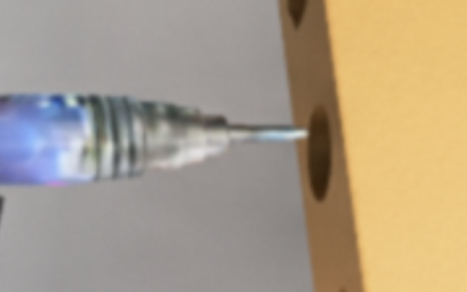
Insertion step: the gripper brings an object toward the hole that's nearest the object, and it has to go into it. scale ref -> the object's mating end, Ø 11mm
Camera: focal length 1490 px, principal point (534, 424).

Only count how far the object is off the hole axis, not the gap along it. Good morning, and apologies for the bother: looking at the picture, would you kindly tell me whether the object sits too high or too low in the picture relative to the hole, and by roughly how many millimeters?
Too high, by 2.7 mm

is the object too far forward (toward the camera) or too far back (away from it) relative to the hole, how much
too far forward, 7.2 mm

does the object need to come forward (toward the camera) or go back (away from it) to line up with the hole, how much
back, 7.2 mm

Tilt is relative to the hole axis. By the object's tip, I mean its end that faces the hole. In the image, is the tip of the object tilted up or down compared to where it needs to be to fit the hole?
up

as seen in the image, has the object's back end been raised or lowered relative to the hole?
it's been lowered.
